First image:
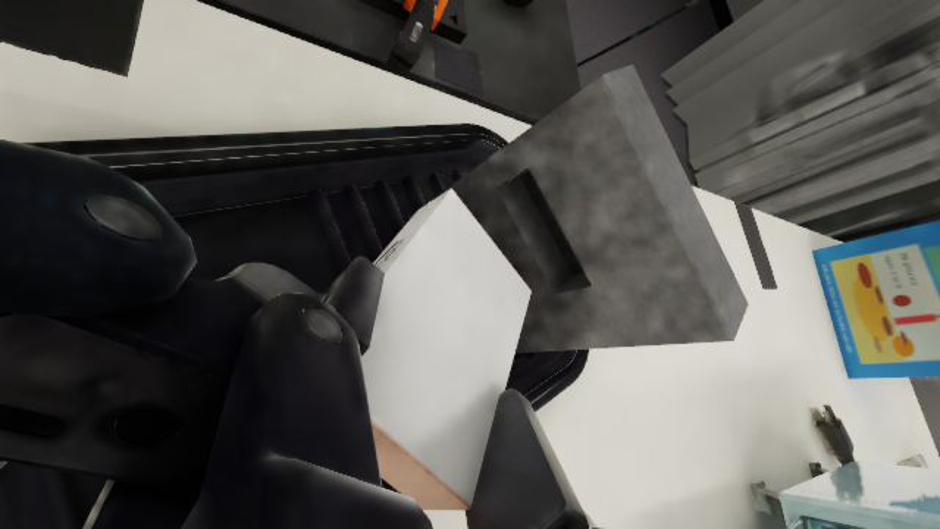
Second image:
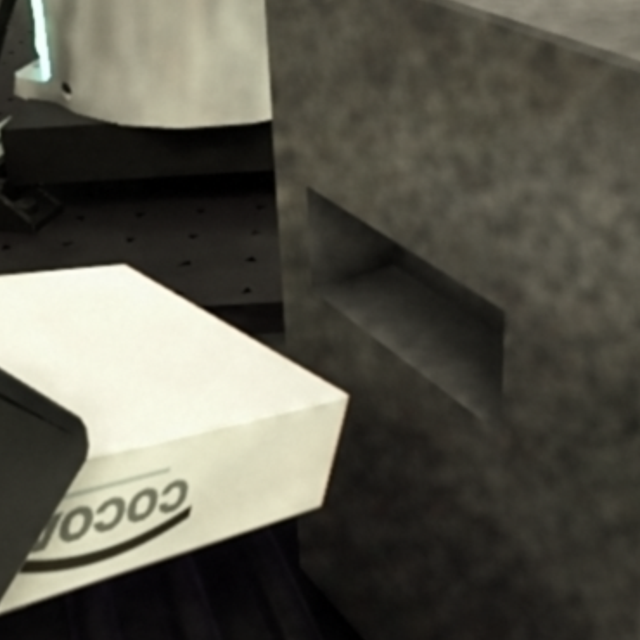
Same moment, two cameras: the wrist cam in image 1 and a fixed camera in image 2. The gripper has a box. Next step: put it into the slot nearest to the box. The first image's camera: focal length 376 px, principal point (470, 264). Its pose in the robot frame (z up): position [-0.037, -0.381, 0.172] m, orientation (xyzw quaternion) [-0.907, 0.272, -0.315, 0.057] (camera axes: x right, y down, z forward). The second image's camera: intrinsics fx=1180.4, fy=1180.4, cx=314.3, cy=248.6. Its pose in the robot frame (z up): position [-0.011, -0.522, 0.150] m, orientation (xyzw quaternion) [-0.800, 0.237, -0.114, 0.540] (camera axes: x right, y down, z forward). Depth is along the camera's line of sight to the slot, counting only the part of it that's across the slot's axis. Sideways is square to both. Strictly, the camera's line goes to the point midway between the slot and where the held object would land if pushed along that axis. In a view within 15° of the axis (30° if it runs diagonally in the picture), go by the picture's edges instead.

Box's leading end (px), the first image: (476, 251)
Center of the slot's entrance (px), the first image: (542, 235)
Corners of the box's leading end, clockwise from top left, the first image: (417, 210), (451, 187), (532, 291), (496, 304)
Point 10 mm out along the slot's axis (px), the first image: (527, 246)
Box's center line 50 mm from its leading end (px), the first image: (418, 363)
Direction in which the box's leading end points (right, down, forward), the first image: [0.30, -0.58, 0.76]
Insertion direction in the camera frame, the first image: [0.65, -0.46, 0.60]
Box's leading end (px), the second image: (216, 377)
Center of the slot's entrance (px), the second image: (394, 298)
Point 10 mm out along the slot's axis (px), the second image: (334, 318)
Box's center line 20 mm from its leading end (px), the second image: (101, 399)
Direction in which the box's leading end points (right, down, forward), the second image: [0.67, -0.06, 0.74]
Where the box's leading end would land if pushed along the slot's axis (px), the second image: (365, 326)
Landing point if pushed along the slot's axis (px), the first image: (517, 223)
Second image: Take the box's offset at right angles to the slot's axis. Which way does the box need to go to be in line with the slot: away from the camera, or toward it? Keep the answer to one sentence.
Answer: It needs to go toward the camera.
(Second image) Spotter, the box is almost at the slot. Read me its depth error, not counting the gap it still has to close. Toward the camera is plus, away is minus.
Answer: -11.2 mm
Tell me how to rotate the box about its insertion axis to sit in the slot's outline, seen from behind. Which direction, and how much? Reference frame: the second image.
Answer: Counterclockwise, 2.0 degrees
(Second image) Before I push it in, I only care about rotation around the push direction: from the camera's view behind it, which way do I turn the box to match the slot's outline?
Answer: Counterclockwise
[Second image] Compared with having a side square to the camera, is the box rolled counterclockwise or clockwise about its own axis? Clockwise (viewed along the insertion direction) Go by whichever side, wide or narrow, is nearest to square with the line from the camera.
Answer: Clockwise
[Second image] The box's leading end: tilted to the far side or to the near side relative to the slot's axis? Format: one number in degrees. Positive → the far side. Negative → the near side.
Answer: 22.9
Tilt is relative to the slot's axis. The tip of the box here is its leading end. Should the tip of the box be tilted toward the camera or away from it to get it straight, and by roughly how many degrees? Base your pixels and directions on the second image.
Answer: Toward the camera, 22.9°
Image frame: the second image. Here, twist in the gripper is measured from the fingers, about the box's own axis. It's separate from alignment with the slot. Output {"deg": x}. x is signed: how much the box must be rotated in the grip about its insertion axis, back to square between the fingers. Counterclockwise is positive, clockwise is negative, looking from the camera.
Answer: {"deg": 6.3}
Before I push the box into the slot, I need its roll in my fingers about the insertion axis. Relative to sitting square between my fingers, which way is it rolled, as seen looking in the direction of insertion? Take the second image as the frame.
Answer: Clockwise
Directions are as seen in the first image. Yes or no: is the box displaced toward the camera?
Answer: No
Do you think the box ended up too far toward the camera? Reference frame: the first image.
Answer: No
